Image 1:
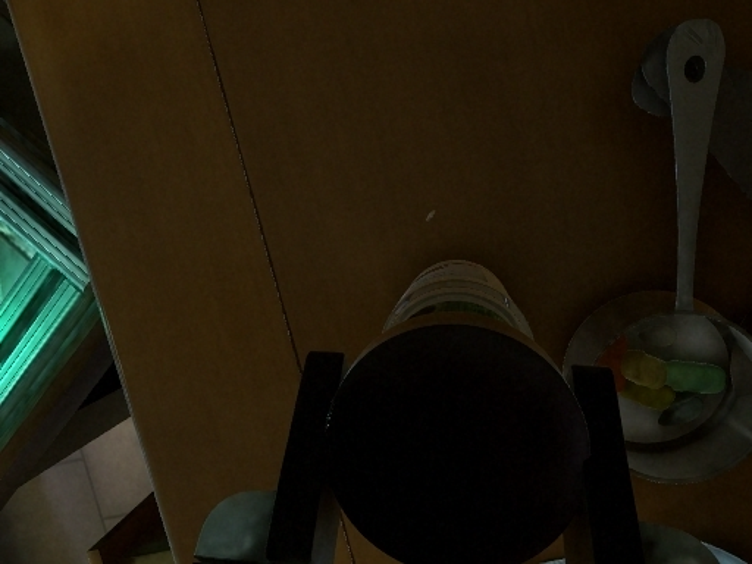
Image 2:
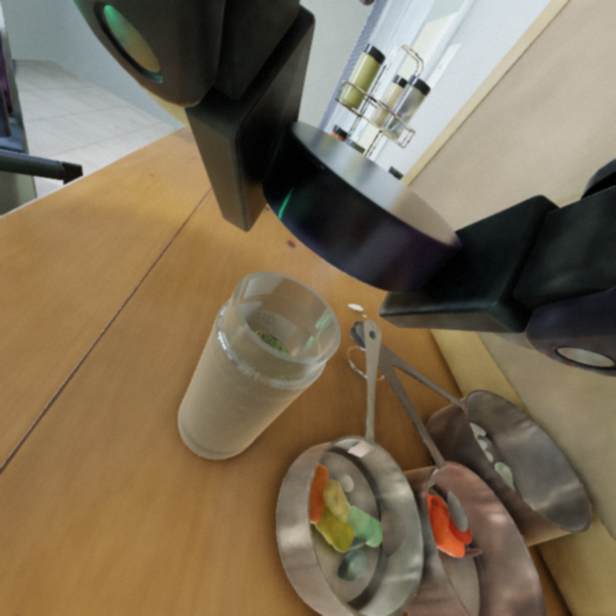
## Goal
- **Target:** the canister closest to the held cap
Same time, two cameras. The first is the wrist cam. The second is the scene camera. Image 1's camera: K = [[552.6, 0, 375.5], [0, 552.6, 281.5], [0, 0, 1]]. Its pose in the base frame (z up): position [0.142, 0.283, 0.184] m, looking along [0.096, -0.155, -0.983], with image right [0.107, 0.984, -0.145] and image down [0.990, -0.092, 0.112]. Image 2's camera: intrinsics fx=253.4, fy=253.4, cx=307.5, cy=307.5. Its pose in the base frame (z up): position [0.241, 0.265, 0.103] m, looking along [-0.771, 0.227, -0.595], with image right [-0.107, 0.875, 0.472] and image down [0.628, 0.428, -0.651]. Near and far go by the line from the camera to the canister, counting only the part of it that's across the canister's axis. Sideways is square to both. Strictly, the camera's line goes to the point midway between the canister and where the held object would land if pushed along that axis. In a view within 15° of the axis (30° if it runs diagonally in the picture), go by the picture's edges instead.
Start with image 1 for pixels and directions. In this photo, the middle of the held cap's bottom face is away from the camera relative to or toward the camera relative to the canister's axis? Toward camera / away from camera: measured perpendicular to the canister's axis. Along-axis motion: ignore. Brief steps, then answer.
Image 1: leading end at [453, 427], canister at [455, 369]
Image 2: leading end at [348, 227], canister at [291, 312]
Let g be the gap along the axis, d the offset away from image 1's camera, and s the offset to the right in image 1
s ≈ -0.3 mm
In image 1 it looks 10.7 mm out along the axis: 0.26 g + 0.96 d = 10.7
In image 2 it looks 24.7 mm out along the axis: 0.77 g - 0.63 d + 0.08 s = 24.7
Solving: g = 33.7 mm, d = 2.0 mm
Answer: Away

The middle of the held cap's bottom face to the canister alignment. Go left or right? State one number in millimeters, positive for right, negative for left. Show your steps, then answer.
Leading end at [453, 427], canister at [455, 369]
Gap along the axis ≈ 33.6 mm
Pushed straight on, it lands at [454, 377]
Its miss has a component of 1.3 px left
Scale that way ≈ 4.11 px/mm
Offset = 1.3 / 4.11 = 0.3 mm
Answer: 0.3
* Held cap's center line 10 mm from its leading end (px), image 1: [452, 450]
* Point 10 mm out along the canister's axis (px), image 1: [455, 381]
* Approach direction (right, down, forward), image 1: [0.14, -0.11, 0.98]
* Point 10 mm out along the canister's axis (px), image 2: [305, 290]
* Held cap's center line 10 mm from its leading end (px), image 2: [374, 188]
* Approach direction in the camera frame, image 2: [-0.47, 0.65, 0.59]
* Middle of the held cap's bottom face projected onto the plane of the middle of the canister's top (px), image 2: [288, 315]
